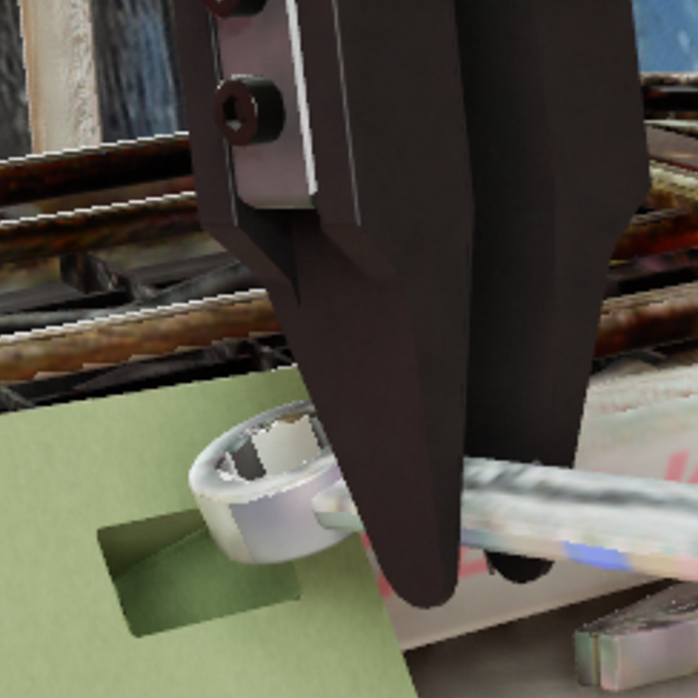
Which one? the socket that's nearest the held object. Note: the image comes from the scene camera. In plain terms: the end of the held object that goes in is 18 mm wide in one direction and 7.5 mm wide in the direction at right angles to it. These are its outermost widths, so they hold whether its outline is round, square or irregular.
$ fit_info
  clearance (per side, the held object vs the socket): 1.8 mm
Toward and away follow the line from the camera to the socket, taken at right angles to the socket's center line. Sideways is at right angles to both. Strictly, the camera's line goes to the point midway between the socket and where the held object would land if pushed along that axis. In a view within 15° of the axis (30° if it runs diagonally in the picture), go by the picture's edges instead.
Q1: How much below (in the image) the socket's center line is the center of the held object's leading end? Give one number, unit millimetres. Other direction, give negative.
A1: -6.5
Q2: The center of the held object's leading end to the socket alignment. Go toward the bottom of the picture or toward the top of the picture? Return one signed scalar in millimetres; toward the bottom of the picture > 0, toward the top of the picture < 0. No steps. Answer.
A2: 6.5
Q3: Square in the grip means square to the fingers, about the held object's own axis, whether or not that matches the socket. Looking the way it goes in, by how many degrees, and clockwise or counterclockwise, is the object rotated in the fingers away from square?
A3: It's rotated 22° counterclockwise away from square.
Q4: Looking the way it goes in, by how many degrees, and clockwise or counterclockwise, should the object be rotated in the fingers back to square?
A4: It should be rotated 22° clockwise back to square.
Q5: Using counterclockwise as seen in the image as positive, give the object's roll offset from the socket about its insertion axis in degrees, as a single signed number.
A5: 23
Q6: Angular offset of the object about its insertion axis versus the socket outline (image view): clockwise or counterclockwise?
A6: counterclockwise
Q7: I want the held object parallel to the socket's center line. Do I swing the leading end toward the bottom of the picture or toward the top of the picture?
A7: Down
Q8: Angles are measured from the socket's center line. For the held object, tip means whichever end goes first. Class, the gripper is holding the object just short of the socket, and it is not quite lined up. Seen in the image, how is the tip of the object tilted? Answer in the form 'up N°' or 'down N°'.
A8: up 23°
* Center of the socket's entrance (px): [202, 564]
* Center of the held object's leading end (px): [229, 471]
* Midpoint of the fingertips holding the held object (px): [461, 607]
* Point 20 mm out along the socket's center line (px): [323, 498]
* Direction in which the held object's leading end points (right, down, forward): [-0.77, -0.12, 0.63]
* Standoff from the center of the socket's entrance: 8.1 mm
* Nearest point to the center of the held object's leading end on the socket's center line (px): [249, 538]
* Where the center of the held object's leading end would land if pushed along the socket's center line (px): [181, 498]
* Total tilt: 24°
